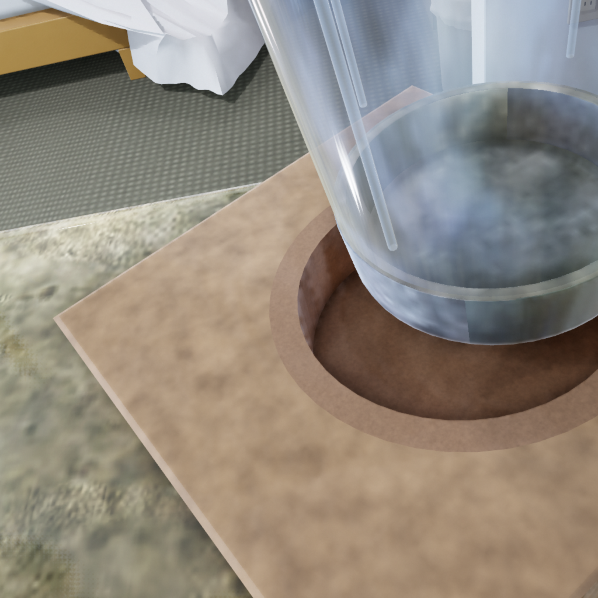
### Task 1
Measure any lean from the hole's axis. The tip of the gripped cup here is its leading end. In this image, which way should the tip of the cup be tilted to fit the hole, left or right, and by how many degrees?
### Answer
Left, 2 degrees
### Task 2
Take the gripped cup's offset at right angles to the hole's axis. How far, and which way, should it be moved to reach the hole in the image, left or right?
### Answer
9.4 mm left
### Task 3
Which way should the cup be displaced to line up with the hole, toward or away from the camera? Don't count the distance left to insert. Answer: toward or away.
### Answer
toward
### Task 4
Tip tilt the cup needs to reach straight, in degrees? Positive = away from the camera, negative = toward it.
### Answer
-2°
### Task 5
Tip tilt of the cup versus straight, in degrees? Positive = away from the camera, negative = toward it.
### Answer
+2°
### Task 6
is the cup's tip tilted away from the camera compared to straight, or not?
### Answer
yes
